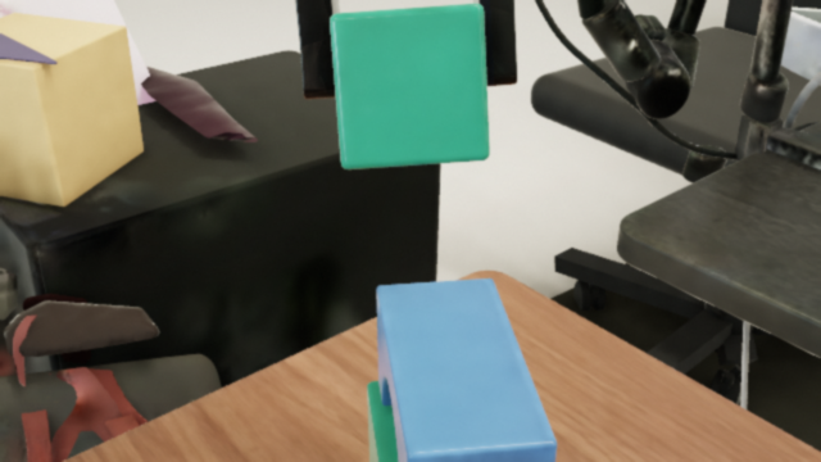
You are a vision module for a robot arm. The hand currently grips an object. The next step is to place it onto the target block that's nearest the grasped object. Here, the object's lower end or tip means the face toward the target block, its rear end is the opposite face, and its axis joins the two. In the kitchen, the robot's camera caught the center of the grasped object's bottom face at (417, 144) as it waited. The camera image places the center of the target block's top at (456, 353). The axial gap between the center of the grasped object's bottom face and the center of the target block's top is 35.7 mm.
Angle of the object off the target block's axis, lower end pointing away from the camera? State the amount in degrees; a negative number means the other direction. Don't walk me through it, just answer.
-15
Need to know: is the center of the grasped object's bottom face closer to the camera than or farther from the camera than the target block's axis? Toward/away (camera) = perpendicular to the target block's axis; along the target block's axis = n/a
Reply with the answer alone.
Farther
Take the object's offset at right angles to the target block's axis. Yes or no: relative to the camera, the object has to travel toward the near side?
Yes
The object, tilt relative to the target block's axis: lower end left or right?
Right
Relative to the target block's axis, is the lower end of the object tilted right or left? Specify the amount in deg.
Right, 5°
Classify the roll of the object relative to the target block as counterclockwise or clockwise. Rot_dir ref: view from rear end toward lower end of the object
Clockwise
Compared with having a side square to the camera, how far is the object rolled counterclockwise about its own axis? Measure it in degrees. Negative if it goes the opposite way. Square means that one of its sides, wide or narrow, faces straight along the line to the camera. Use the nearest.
-1
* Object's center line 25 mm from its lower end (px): (409, 30)
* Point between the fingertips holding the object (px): (412, 92)
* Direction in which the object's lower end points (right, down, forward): [0.07, 0.97, 0.23]
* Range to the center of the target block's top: 20.1 cm
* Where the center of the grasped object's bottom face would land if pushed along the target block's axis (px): (415, 280)
